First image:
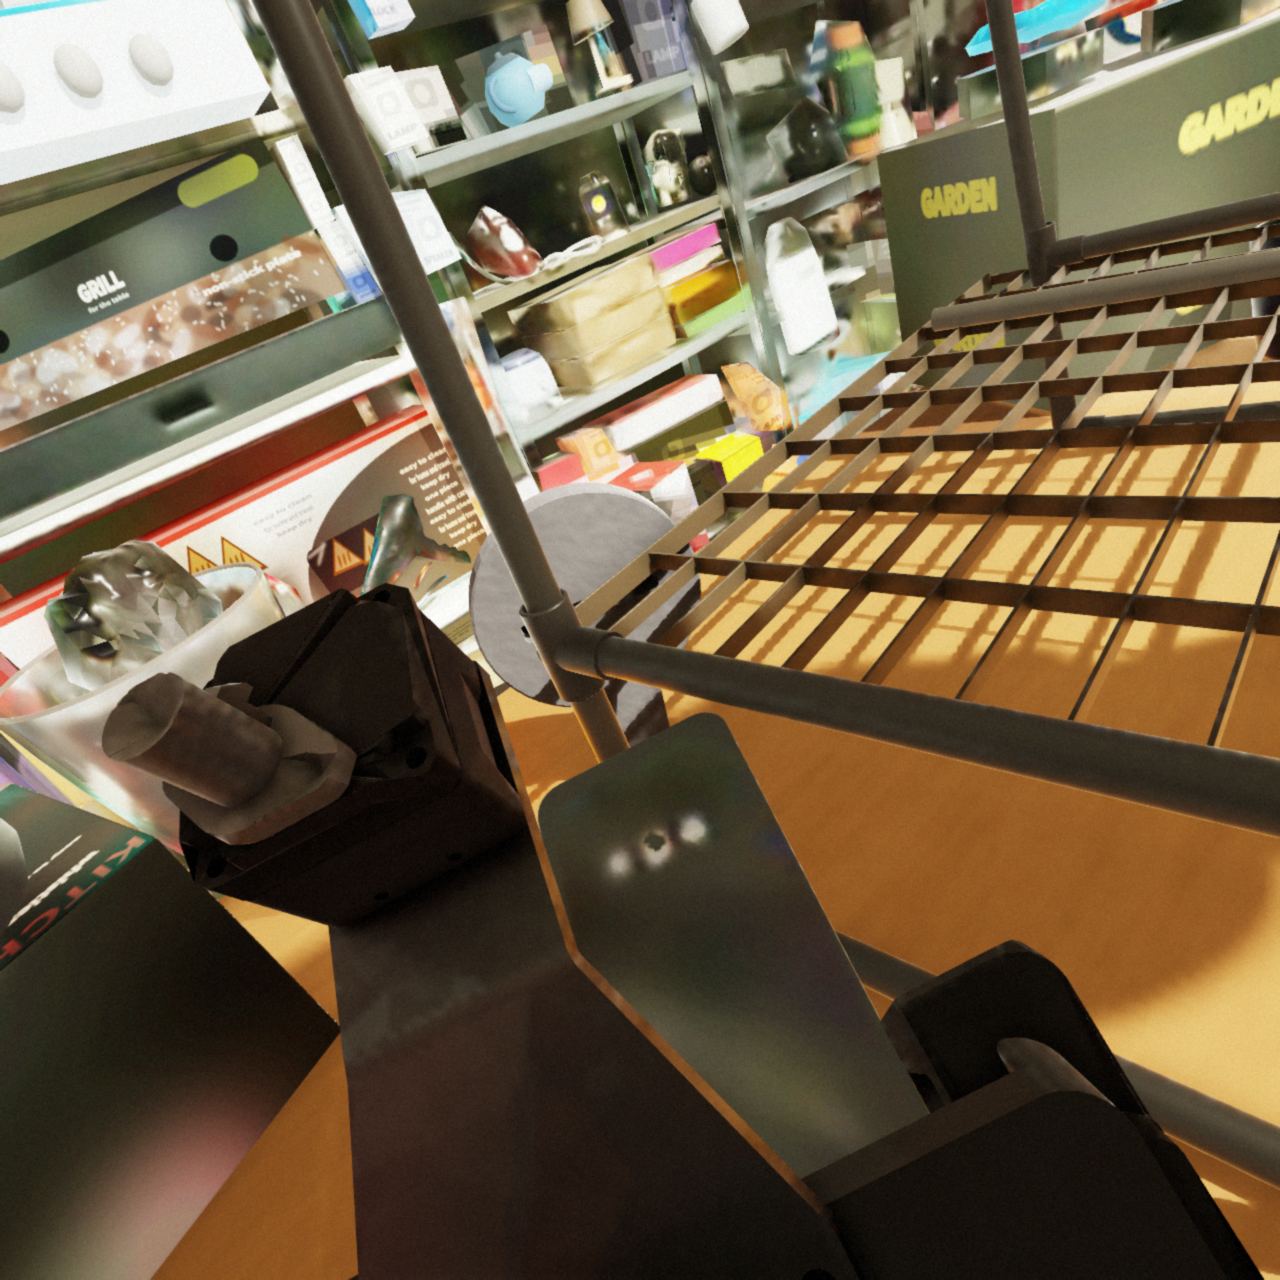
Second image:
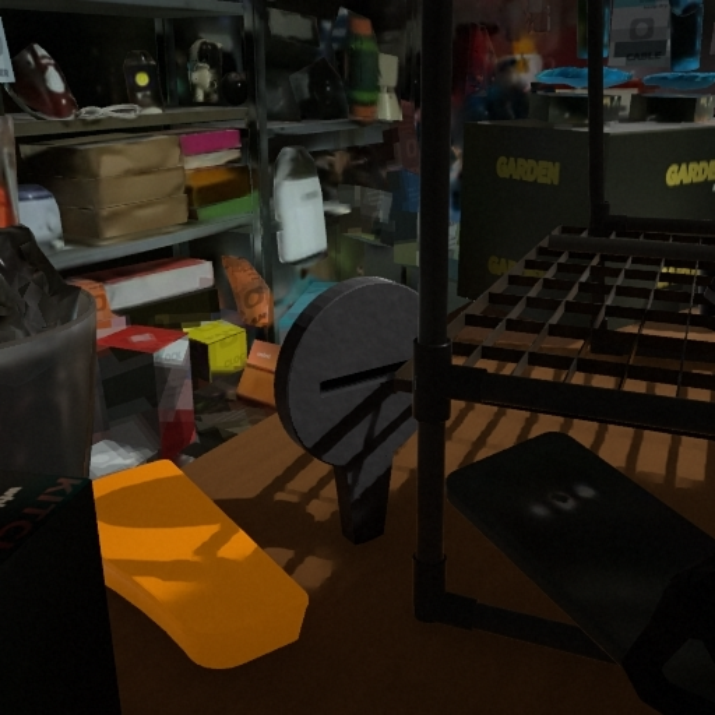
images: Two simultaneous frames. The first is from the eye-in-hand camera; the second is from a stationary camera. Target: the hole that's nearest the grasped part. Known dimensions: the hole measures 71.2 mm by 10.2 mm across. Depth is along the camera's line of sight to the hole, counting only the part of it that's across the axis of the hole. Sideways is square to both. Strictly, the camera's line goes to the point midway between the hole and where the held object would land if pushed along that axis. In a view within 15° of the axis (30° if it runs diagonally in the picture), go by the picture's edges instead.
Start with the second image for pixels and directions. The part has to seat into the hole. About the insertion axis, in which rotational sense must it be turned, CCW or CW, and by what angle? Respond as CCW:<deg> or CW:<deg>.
CW:8
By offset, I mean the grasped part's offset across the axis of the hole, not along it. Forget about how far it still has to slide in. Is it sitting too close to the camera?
Yes
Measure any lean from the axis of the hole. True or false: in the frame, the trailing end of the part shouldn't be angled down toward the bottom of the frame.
True
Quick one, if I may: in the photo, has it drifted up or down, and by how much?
Down, 7 mm
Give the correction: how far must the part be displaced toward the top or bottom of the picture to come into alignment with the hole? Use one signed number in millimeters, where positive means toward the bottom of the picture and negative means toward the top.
-7 mm
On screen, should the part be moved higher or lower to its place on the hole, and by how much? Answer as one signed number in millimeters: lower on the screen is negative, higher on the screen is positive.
+7 mm
